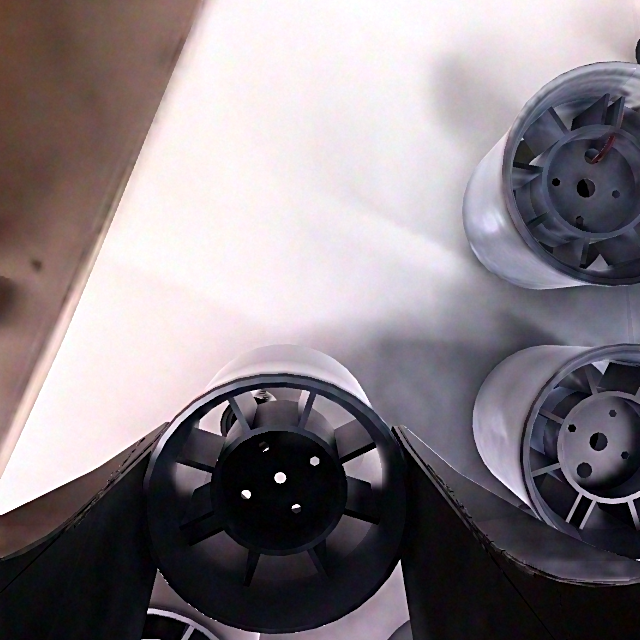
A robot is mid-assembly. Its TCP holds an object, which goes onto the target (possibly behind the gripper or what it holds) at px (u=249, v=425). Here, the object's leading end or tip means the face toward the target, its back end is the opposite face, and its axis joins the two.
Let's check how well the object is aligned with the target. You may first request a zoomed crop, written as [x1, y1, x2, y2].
[130, 300, 420, 590]
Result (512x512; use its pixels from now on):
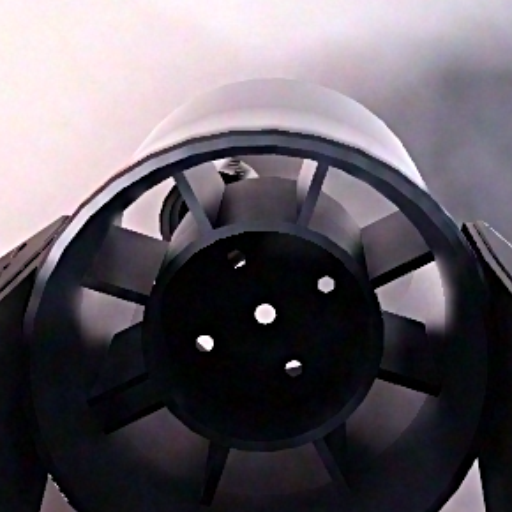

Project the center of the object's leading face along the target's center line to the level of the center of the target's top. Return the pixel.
(274, 224)

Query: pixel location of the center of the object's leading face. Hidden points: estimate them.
(272, 232)

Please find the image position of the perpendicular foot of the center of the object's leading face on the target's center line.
(206, 230)

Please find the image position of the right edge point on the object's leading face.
(429, 231)

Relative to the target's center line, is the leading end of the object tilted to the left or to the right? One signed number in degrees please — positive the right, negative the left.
-1

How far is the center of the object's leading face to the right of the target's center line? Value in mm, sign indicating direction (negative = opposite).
10.9

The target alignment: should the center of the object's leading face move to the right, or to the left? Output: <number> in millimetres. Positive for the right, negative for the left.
-10.9

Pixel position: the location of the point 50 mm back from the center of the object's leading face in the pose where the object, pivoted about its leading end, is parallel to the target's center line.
(253, 320)

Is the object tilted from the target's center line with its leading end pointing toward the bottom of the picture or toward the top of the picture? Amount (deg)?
up, 7°

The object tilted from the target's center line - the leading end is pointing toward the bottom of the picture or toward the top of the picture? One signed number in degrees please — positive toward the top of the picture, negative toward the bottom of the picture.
7

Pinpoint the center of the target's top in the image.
(210, 222)

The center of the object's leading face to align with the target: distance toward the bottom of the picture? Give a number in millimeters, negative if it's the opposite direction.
-0.5

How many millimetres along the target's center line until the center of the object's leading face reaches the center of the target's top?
Can't tell exactly from nearly end-on: about 0 to 15 mm. A side view would help.
